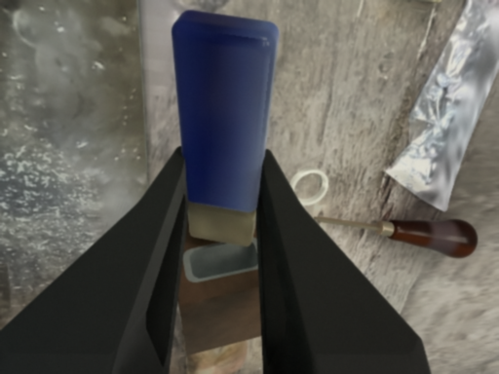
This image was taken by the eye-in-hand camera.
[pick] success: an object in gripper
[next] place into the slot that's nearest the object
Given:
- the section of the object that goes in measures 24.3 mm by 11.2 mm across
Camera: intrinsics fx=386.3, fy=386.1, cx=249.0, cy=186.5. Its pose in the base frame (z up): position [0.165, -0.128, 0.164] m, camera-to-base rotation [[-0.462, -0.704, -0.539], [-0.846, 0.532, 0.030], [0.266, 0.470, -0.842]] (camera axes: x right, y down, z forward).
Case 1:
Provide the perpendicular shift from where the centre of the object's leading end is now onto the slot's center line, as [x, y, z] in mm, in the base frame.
[-1.7, 2.0, 7.4]
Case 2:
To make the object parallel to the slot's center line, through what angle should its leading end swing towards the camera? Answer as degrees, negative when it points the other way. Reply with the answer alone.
-1
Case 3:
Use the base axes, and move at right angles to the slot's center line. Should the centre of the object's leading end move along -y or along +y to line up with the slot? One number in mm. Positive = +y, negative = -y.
2.0
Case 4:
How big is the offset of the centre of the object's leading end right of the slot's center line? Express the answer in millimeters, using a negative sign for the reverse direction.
-0.9
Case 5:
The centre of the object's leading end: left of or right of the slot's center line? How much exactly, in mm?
left, 0.9 mm
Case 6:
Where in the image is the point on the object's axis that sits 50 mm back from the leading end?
[227, 125]
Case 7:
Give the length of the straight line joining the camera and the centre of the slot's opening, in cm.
14.7 cm
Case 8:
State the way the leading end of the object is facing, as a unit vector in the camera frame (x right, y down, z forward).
[-0.07, 0.69, 0.72]
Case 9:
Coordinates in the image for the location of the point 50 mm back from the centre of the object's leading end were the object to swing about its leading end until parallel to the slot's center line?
[225, 127]
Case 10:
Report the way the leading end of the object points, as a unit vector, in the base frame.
[-0.84, 0.45, -0.31]
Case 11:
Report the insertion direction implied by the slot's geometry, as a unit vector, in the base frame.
[-0.84, 0.44, -0.32]
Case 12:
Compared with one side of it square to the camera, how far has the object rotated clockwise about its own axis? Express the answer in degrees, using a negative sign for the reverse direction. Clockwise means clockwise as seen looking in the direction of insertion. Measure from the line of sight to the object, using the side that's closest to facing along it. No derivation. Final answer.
10
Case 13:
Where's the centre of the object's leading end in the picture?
[222, 232]
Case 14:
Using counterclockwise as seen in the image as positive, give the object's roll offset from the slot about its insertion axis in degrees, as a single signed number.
-25
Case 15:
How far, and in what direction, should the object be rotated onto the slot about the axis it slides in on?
25 degrees counterclockwise
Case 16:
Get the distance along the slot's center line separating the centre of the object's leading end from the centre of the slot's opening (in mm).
5.6 mm
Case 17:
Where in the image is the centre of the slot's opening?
[224, 258]
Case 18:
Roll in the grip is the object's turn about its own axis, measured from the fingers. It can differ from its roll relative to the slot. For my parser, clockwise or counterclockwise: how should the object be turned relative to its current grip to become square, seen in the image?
counterclockwise
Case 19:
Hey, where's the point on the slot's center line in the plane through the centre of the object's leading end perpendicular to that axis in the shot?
[224, 249]
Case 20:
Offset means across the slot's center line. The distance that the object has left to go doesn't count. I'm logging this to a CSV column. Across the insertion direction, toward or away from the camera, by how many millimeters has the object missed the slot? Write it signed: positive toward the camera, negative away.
-7.8
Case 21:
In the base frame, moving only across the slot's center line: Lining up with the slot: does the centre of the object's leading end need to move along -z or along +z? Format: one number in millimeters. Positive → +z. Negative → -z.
7.4
